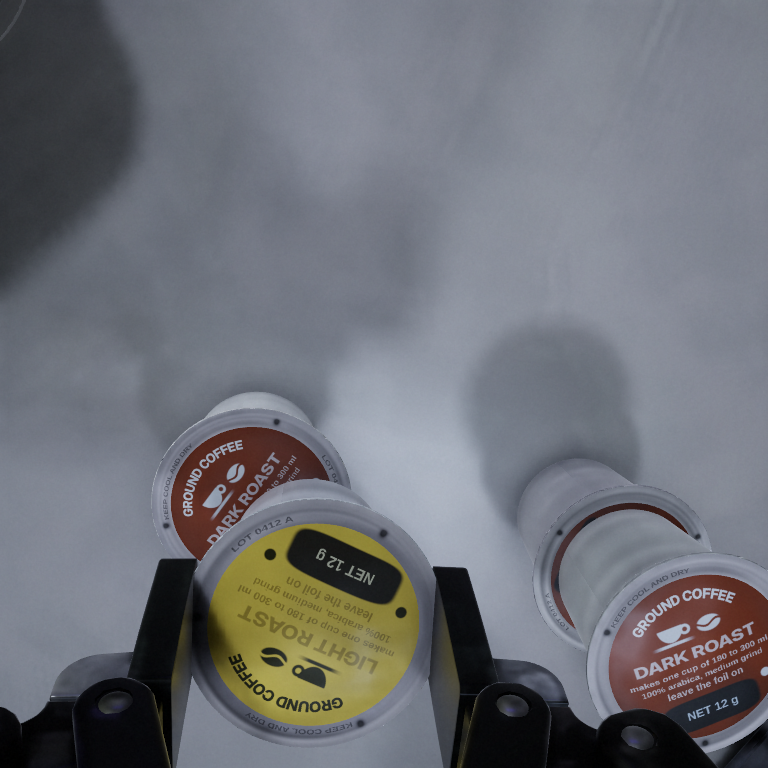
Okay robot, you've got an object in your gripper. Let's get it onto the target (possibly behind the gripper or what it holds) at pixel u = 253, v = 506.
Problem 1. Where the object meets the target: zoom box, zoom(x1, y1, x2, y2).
zoom(130, 350, 510, 730)
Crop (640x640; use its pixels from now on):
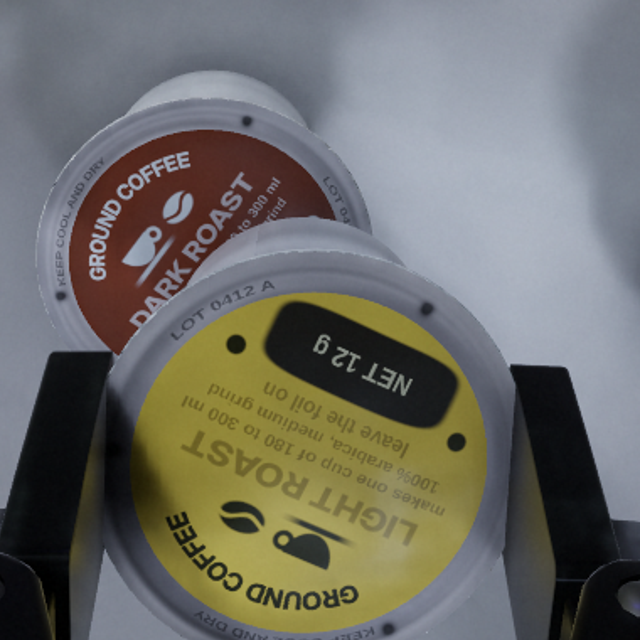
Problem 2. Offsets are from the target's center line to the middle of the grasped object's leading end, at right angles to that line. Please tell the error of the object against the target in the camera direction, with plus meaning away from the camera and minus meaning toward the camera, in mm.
+7 mm
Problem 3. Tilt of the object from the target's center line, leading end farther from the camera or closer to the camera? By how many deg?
6 deg farther
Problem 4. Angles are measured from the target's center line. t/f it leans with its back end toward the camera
true
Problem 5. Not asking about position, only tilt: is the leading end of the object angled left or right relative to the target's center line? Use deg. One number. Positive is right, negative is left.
1
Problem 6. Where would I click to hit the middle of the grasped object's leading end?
[301, 341]
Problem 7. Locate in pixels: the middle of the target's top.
[207, 263]
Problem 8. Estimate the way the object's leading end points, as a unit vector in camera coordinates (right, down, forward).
[-0.10, -0.13, 0.99]
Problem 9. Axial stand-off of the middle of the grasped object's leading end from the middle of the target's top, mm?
14 mm
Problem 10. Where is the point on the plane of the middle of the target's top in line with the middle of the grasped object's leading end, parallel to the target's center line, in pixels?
[299, 304]
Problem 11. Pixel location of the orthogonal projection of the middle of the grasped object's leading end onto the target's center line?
[204, 298]
